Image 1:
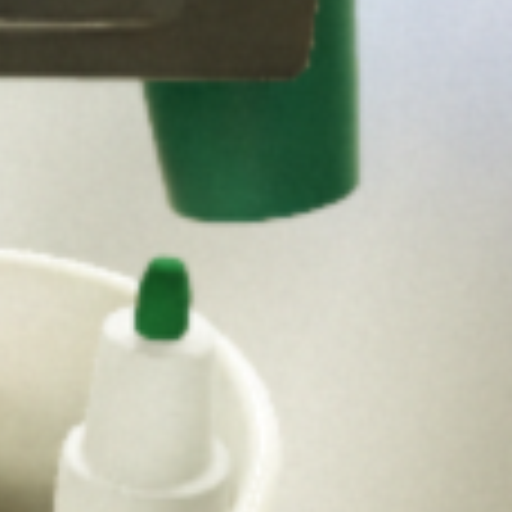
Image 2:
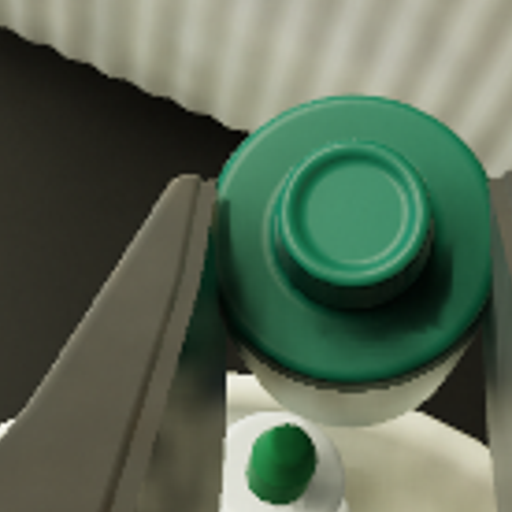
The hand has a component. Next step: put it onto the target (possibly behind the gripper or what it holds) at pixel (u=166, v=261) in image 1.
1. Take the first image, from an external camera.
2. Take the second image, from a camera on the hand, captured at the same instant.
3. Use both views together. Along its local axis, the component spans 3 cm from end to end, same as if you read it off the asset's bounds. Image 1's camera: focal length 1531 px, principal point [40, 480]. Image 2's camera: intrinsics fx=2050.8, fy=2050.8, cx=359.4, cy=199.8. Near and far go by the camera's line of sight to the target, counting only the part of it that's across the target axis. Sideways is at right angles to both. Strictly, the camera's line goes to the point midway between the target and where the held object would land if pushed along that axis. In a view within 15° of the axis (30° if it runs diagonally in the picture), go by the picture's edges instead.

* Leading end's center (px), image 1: [262, 195]
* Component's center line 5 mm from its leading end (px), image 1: [257, 139]
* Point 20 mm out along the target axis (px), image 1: [163, 48]
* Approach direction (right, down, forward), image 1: [0.06, 0.82, 0.57]
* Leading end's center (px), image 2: [350, 316]
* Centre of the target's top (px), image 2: [289, 444]
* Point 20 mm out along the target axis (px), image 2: [332, 370]
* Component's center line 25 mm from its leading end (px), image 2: [348, 225]
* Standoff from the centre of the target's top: 7.1 mm
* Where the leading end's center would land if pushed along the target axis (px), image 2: [334, 345]
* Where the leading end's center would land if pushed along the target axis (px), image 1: [260, 268]

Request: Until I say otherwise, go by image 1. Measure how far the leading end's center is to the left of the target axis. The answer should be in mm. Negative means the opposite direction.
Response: -8.7

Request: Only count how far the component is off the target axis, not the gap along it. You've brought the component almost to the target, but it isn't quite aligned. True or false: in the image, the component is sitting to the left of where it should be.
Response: False

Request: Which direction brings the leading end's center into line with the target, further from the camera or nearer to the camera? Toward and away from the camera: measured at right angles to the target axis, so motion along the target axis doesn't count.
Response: Further

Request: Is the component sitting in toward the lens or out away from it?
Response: in

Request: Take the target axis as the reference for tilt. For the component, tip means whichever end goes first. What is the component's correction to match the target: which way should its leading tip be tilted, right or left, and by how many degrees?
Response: Left, 6.9 degrees

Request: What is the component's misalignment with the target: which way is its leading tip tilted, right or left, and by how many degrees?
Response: Right, 6.9 degrees

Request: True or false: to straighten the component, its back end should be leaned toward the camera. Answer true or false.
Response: true

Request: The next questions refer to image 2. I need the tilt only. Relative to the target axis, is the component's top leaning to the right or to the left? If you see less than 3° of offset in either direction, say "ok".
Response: Left

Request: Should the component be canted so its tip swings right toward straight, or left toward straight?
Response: Left

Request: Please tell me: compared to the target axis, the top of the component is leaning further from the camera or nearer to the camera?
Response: Nearer

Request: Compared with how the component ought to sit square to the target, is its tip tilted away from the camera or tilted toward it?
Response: Away from the camera
